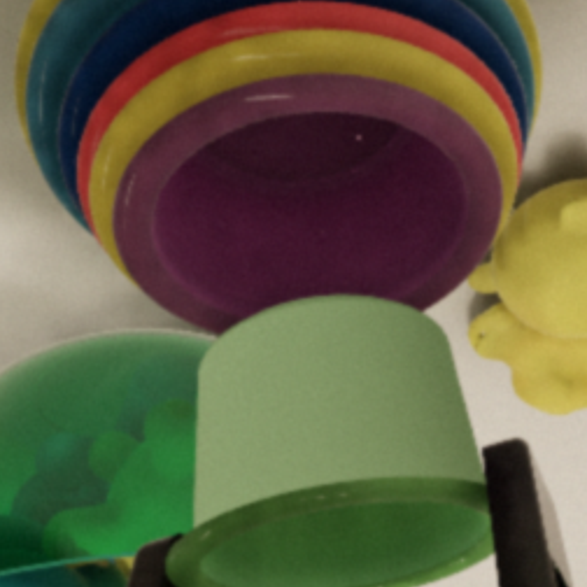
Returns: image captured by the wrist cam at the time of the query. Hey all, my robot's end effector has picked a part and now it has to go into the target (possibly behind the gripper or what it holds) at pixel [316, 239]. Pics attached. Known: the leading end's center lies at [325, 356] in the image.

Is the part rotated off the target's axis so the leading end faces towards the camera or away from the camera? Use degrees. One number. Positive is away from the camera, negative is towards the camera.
-4

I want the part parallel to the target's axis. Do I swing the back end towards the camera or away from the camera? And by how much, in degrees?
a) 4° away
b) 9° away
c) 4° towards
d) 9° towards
c

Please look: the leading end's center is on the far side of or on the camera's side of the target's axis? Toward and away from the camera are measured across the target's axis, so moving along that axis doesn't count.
Far side

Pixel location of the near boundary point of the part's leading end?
[317, 290]

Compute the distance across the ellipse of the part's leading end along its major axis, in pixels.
238 px

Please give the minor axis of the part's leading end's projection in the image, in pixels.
119 px

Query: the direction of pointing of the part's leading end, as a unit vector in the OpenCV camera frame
[-0.16, -0.81, 0.56]

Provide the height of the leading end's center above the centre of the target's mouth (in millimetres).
1.6 mm

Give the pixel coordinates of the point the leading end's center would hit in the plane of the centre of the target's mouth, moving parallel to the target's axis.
[324, 348]
